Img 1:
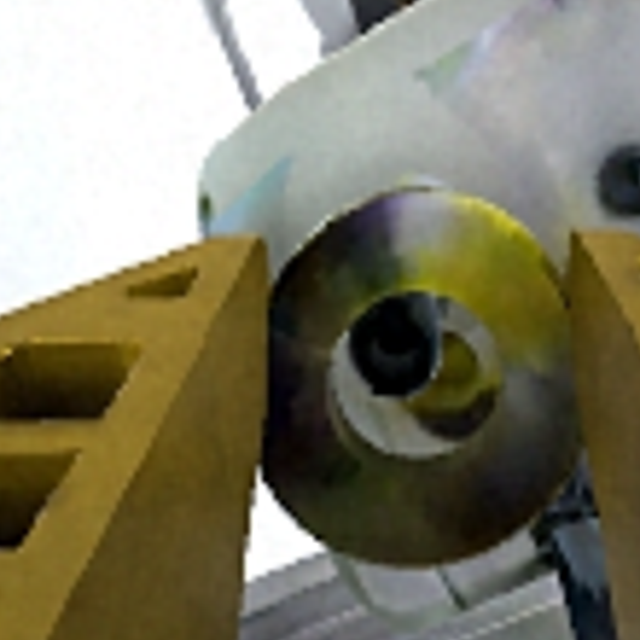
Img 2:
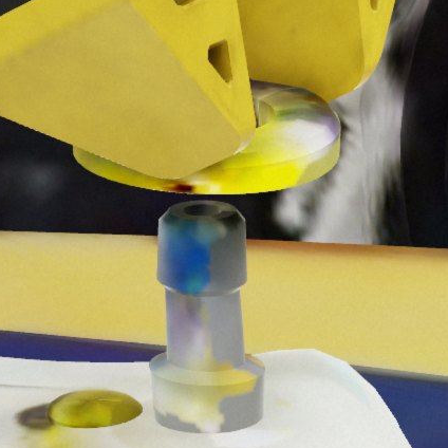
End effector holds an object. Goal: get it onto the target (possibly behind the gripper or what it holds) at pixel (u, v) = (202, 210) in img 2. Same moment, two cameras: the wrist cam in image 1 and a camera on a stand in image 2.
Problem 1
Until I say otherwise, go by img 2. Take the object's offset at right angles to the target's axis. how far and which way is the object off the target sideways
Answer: 1 mm right

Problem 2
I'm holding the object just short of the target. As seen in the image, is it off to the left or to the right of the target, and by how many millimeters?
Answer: To the right, 1 mm

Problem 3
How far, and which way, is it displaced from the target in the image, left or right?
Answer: 1 mm right

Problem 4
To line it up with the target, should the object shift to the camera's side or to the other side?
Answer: the other side
